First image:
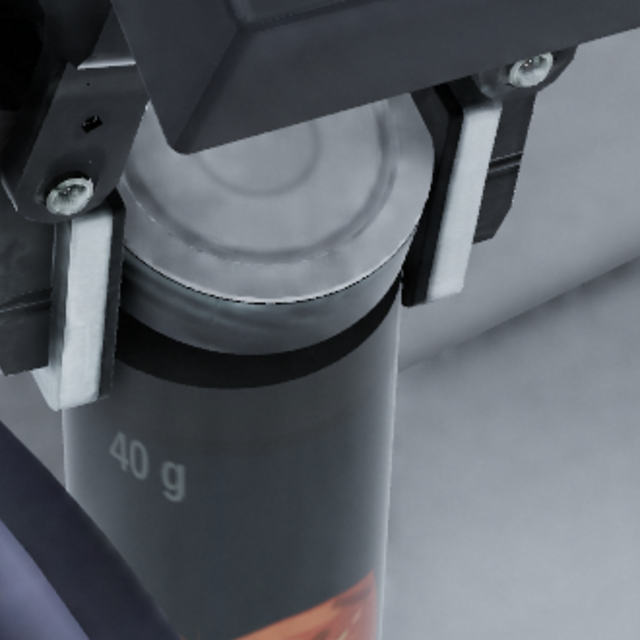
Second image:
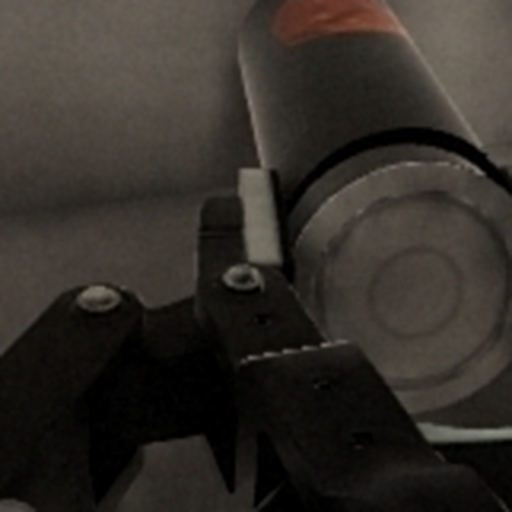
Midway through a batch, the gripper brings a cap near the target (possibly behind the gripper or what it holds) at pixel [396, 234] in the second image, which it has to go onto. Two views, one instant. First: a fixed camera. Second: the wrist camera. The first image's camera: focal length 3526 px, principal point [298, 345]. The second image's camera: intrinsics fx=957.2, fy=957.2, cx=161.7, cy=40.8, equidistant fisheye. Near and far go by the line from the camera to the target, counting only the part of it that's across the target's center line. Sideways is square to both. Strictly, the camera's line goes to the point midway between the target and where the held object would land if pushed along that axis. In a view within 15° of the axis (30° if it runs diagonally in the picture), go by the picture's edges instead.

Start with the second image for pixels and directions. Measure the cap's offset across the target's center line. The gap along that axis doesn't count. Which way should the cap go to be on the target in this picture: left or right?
right
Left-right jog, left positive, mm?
-1.7 mm
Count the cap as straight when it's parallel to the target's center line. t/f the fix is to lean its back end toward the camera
false
